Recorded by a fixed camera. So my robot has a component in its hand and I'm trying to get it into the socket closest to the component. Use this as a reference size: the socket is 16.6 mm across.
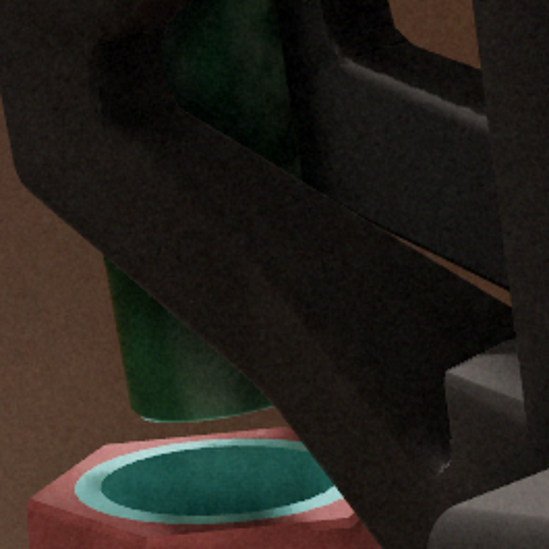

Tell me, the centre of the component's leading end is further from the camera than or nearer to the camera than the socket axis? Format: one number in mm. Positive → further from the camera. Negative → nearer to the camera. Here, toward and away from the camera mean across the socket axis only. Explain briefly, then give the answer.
Leading end at (232, 397), socket at (220, 479)
Gap along the axis ≈ 5.1 mm
Pushed straight in, it lands at (235, 468)
Its miss has a component of 9.6 px further from the camera
Scale that way ≈ 4.1 px/mm
Offset = 9.6 / 4.1 = 2.3 mm
Answer: +2.3
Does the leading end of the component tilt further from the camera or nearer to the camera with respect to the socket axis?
Nearer
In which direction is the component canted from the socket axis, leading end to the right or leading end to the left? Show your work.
Leading end at (232, 397)
20 mm back along its center line: (183, 106)
If it were straight, that would be at (219, 104)
The difference has a component of 36.5 px to the left
At about 15.07 px/mm, that's 36.5 / 15.07 = 2.4 mm
Its back end leans asin(2.4 / 20) = 7° that way, so its leading end points to the right
Answer: Right
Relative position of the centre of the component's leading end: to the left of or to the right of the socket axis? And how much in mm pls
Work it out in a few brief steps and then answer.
Leading end at (232, 397), socket at (220, 479)
Gap along the axis ≈ 5.1 mm
Pushed straight in, it lands at (235, 468)
Its miss has a component of 16.1 px to the right
Scale that way ≈ 14.45 px/mm
Offset = 16.1 / 14.45 = 1.1 mm
Answer: 1.1 mm right
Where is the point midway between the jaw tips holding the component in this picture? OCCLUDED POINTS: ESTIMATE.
(109, 54)
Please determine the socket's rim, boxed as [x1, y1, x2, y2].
[100, 445, 340, 515]
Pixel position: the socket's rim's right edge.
(341, 472)
